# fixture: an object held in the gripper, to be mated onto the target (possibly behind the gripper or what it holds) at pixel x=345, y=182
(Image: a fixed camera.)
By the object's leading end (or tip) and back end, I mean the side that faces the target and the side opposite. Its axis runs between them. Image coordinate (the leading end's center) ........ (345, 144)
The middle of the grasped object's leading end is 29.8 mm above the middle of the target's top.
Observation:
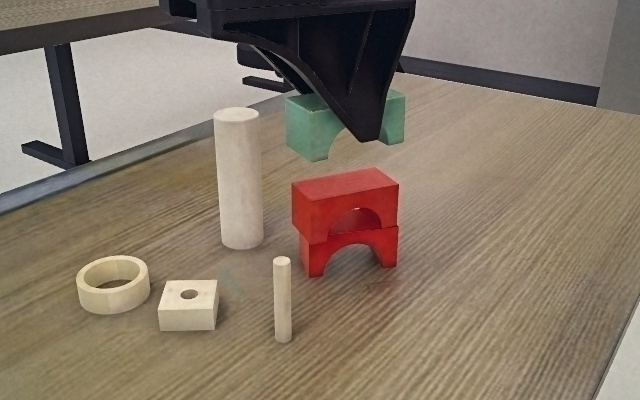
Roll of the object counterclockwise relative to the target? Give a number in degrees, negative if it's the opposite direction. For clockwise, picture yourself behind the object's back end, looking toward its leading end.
4.2
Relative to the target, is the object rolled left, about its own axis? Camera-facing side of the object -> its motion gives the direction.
no
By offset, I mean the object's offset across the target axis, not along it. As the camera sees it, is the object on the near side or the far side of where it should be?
the near side
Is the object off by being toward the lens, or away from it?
Toward the lens, 13.1 mm.
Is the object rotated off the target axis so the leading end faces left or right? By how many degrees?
right, 0.9°
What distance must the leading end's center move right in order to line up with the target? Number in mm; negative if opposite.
0.8
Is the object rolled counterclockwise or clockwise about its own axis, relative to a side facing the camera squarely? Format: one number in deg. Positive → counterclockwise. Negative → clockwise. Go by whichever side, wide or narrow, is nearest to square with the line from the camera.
31.9
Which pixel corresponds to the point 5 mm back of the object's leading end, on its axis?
(345, 136)
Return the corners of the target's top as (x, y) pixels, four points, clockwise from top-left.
(290, 181), (376, 166), (400, 183), (310, 201)
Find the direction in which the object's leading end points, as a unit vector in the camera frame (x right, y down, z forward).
[0.01, 0.90, 0.43]
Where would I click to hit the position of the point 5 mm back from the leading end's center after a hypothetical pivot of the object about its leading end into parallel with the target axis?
(345, 136)
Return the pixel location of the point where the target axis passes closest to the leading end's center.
(346, 136)
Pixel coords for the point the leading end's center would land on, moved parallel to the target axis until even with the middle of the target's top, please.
(344, 192)
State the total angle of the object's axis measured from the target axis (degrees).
0.9°
